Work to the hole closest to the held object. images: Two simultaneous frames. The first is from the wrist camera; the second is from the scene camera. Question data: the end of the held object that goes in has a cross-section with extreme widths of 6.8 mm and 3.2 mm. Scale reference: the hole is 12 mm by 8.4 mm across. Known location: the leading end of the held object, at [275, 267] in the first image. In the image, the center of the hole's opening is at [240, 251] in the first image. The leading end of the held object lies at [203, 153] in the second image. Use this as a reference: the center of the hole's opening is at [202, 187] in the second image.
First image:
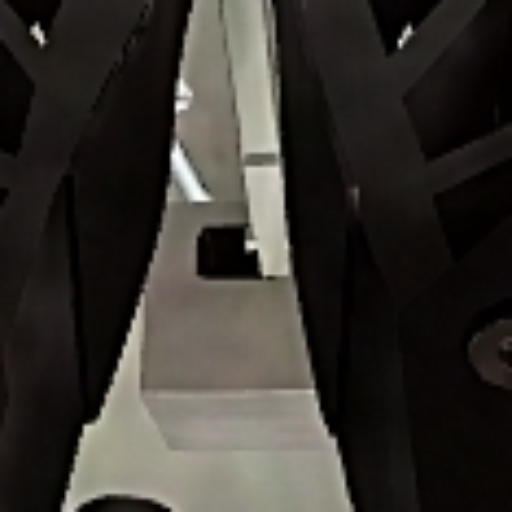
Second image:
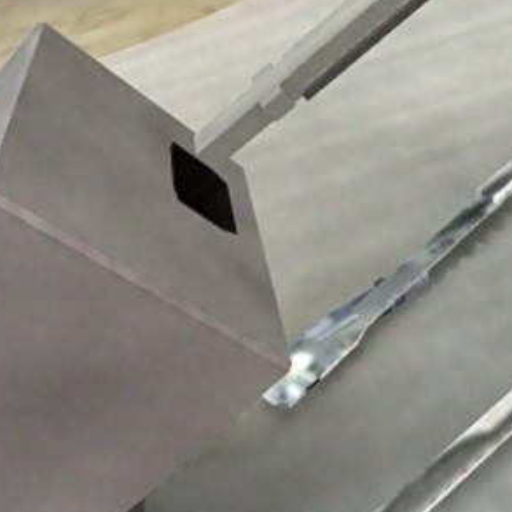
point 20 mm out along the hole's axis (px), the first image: [228, 197]
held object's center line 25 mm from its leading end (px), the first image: [263, 180]
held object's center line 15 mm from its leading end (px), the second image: [314, 58]
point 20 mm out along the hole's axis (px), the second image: [323, 64]
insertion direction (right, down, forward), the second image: [-0.69, 0.67, 0.27]
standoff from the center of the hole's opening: 6 mm
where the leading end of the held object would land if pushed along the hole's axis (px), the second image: [169, 189]
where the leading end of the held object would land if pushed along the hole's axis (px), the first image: [277, 281]

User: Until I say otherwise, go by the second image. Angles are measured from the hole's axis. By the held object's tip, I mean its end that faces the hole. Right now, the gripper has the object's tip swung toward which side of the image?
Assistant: Left

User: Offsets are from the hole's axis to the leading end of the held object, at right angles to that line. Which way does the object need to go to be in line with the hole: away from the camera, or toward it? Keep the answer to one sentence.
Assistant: It needs to go away from the camera.

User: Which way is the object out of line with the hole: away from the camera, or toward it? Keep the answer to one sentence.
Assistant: It is out of line toward the camera.

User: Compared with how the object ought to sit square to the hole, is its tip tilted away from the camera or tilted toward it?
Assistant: Toward it

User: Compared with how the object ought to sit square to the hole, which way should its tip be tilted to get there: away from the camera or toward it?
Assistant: Away from the camera
